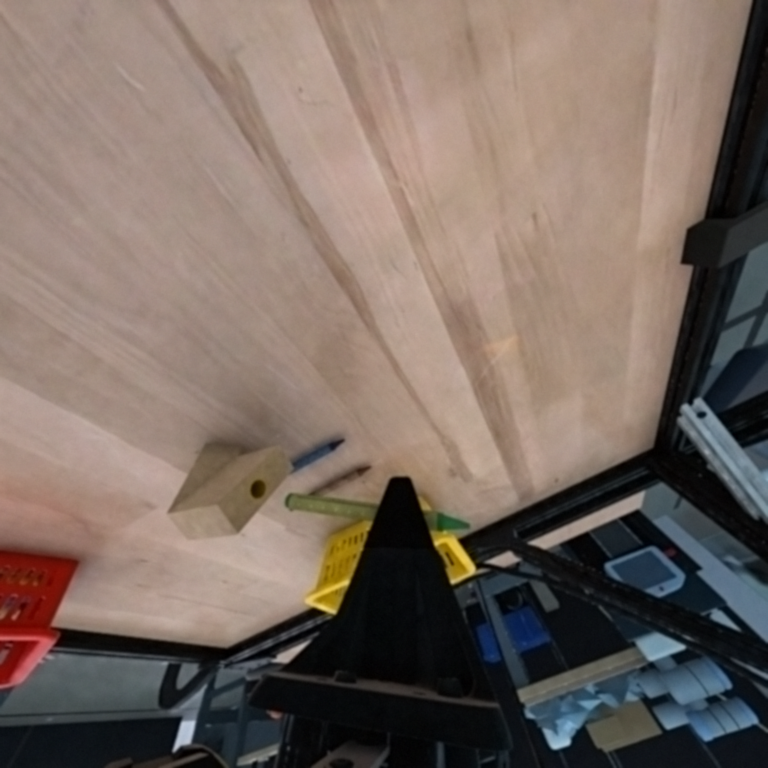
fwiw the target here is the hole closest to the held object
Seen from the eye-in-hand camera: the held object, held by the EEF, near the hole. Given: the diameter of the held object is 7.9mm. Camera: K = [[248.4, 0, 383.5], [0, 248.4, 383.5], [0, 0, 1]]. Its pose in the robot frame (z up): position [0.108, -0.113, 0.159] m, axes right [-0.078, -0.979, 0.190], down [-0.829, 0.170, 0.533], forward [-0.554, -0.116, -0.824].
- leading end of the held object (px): [288, 500]
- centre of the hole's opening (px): [258, 489]
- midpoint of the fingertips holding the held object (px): [403, 487]
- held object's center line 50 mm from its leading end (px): [377, 513]
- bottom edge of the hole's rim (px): [258, 498]
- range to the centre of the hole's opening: 18.0 cm
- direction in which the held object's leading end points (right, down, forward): [-0.96, 0.02, 0.29]
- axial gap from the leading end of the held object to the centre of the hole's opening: 29.1 mm
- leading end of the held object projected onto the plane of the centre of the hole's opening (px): [251, 506]
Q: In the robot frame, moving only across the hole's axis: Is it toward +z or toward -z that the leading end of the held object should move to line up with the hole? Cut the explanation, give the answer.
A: -z
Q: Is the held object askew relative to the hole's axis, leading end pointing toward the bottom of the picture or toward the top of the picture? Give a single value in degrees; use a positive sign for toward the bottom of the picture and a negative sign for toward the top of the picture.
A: -14
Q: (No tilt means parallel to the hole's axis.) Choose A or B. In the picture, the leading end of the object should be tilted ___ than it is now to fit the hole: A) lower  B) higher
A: A
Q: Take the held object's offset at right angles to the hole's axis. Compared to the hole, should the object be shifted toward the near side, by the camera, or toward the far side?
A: Toward the far side, 4.7 mm.
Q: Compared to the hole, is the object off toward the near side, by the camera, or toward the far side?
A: Toward the near side, 4.7 mm.
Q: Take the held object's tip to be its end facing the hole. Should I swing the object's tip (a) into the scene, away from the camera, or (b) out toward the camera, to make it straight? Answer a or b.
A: a
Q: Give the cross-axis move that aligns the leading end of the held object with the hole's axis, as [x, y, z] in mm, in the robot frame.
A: [2.0, -2.6, -9.6]
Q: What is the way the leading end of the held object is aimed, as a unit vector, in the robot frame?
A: [-0.10, 0.90, -0.41]
